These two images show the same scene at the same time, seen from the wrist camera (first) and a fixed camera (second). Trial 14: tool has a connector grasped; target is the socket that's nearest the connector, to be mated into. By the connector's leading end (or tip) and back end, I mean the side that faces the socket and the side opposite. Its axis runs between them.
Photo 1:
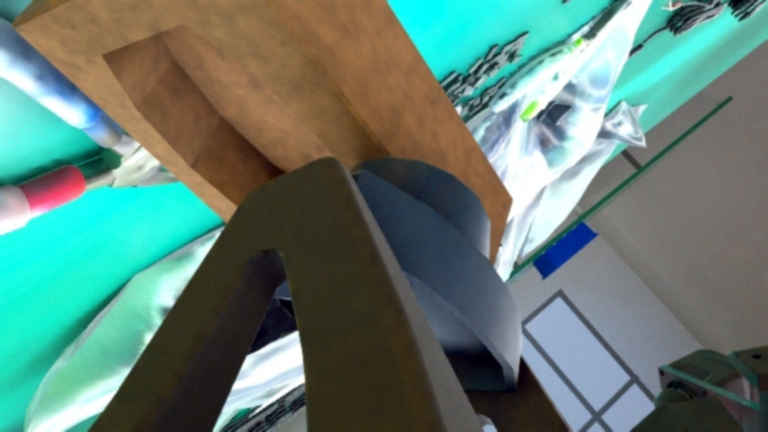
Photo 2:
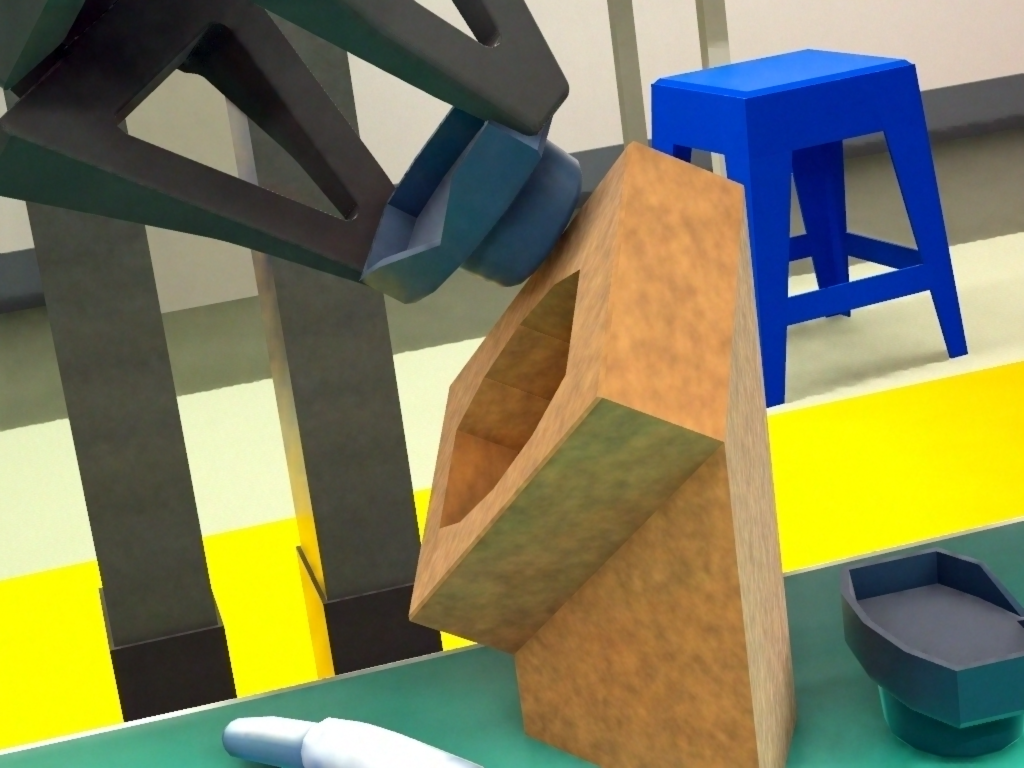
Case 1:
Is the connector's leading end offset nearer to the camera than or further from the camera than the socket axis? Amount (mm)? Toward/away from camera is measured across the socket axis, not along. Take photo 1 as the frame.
Nearer, 14.0 mm
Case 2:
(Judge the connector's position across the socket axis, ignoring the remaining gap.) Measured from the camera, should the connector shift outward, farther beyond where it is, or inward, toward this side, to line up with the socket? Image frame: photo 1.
Outward
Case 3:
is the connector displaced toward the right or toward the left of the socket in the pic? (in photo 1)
toward the right
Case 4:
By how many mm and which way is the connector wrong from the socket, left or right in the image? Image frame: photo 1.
29.6 mm right
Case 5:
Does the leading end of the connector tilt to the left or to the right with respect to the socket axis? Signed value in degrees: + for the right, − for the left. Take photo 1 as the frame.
-7
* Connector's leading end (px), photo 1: (417, 202)
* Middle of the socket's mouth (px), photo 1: (251, 156)
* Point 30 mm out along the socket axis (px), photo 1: (170, 296)
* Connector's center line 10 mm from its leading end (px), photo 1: (405, 254)
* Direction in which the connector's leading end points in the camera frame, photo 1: [0.21, -0.83, 0.51]
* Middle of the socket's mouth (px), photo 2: (506, 404)
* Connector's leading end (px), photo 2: (546, 228)
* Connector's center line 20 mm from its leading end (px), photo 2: (449, 176)
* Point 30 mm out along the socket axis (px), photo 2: (348, 347)
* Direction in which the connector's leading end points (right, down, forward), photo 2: [0.86, 0.44, 0.27]
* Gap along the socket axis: 2.4 mm
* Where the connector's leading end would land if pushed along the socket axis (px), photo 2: (558, 233)
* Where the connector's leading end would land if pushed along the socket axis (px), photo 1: (421, 191)
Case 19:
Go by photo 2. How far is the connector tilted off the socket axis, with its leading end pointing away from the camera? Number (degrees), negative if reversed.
1
